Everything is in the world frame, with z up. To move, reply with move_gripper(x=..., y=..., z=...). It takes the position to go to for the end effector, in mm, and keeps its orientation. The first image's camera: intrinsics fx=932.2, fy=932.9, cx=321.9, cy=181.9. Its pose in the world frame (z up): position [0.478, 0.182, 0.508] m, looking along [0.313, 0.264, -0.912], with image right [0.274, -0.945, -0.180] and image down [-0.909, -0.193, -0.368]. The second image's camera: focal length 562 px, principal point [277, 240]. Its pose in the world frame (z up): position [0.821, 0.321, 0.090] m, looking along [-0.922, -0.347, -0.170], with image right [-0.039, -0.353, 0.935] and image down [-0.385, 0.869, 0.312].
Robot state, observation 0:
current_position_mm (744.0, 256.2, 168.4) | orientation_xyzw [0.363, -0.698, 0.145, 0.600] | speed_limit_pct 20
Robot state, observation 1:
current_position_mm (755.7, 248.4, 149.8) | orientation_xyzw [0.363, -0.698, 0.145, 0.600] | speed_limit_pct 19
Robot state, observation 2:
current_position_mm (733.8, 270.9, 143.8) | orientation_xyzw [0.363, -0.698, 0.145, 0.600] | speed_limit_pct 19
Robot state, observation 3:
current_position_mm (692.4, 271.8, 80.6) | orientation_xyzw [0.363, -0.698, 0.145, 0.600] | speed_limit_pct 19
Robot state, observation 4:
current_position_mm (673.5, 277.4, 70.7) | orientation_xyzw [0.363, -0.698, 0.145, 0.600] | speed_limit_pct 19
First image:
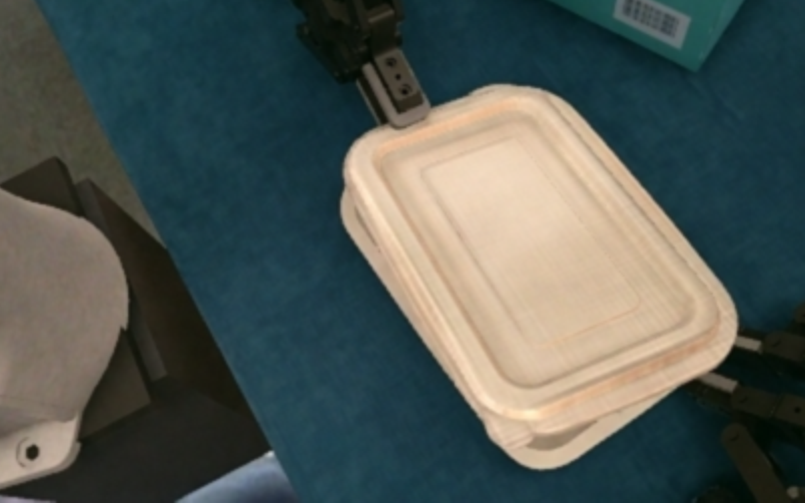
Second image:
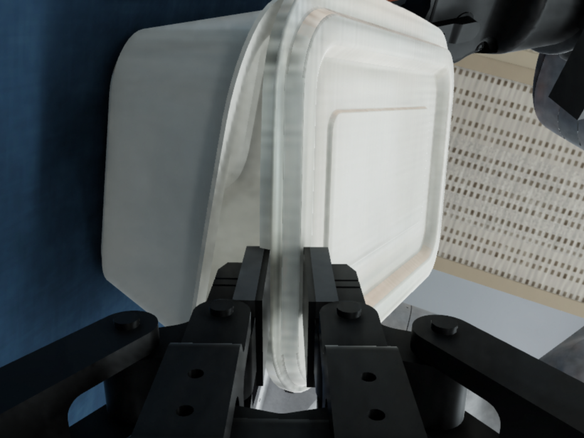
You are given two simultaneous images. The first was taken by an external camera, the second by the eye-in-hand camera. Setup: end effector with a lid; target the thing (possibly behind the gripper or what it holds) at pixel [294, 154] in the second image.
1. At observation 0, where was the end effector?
(744.0, 256.2, 168.4)

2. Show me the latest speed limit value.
19%

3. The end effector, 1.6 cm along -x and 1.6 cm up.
move_gripper(x=657.5, y=277.4, z=86.7)
